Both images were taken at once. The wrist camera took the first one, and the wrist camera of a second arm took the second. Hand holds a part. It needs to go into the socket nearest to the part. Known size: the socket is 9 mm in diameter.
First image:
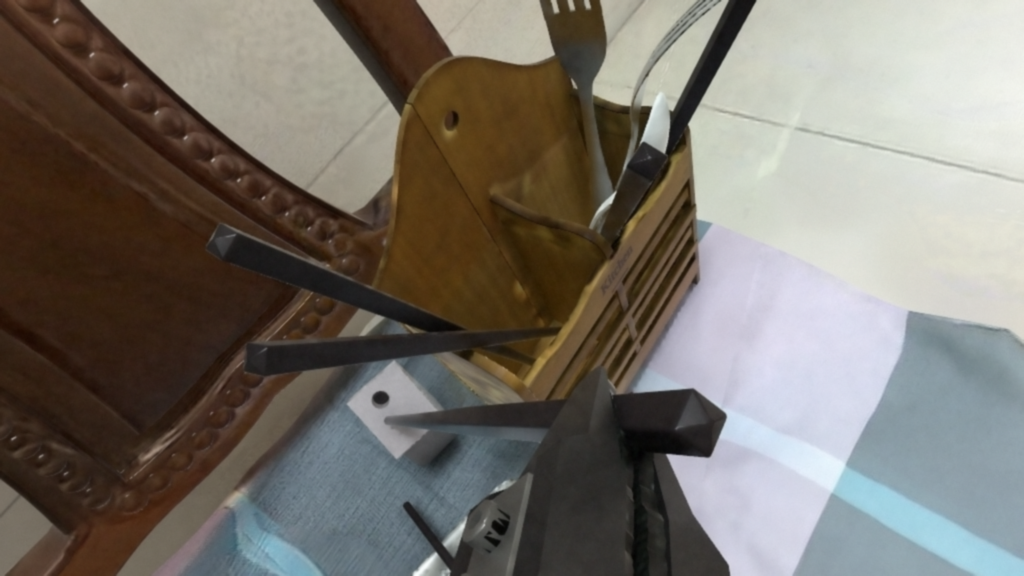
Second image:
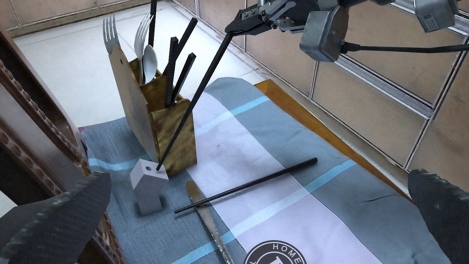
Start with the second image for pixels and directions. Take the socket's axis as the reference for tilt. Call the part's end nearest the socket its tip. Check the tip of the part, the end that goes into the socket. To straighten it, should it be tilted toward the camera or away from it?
Away from it

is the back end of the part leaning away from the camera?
yes

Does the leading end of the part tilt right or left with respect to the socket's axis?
right

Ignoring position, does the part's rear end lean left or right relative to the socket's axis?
left

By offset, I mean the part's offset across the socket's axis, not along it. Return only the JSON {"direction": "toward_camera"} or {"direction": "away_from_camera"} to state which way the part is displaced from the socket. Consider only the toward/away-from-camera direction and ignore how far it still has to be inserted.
{"direction": "away_from_camera"}

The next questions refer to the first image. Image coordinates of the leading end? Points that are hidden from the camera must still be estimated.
(388, 420)

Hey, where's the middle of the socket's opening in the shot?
(380, 399)

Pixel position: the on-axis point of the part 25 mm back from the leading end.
(397, 420)

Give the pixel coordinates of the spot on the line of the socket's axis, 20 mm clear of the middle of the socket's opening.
(380, 403)

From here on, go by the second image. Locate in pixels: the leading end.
(157, 170)

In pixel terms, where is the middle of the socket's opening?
(148, 168)

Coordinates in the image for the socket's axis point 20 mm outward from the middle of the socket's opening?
(155, 158)

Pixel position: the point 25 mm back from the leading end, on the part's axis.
(165, 154)

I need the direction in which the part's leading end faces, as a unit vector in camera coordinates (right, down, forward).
[-0.49, 0.86, 0.17]

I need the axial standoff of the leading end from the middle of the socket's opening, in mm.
3.8

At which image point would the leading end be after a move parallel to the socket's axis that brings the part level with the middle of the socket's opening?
(155, 172)

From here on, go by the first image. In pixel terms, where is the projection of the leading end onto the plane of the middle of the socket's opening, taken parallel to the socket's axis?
(388, 419)

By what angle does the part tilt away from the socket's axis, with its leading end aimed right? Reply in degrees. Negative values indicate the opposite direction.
-10

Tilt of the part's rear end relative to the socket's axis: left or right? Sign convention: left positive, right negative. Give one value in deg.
-10
